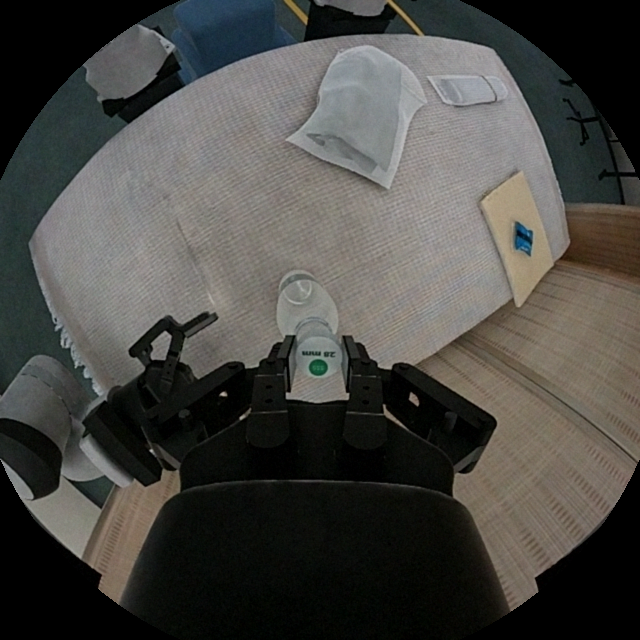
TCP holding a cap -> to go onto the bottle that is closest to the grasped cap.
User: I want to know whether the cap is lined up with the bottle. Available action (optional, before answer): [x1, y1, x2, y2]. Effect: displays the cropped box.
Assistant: [260, 280, 360, 380]
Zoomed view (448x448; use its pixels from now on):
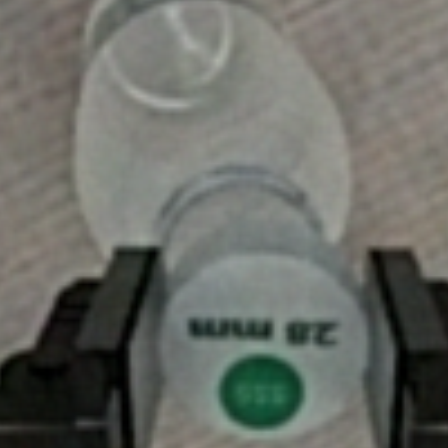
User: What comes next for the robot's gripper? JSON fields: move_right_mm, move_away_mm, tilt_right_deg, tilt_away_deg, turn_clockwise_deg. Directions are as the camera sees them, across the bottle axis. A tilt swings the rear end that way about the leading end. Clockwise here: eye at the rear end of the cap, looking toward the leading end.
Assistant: {"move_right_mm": -0.7, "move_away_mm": 2.2, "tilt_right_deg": 8, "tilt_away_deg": 3, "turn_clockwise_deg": 0}
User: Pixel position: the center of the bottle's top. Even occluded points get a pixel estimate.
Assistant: [249, 286]
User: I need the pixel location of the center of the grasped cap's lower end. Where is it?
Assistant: [263, 311]
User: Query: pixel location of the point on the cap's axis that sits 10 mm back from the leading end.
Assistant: [263, 339]
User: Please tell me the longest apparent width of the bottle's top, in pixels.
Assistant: 156 px
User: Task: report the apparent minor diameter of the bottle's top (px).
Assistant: 143 px
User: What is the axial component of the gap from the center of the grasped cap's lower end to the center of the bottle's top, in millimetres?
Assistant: 16 mm
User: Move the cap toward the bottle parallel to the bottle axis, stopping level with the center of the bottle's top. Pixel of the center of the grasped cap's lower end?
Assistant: [249, 273]
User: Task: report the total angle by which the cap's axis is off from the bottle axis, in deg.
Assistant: 9 degrees
